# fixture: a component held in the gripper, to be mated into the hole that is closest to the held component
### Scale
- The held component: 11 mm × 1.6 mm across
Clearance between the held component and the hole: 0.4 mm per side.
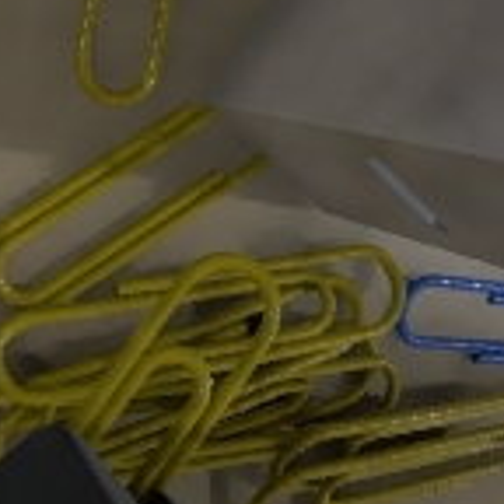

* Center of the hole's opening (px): [408, 196]
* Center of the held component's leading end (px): [259, 262]
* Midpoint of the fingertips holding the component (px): [57, 498]
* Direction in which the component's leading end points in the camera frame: [0.59, -0.77, 0.25]
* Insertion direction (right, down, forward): [0.59, -0.77, 0.24]
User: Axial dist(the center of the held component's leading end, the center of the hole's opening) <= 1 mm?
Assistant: No
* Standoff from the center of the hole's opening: 13 mm
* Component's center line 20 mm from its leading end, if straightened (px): [121, 450]
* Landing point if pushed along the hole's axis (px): [340, 147]
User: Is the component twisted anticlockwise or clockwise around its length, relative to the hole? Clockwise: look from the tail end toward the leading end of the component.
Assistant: Anticlockwise
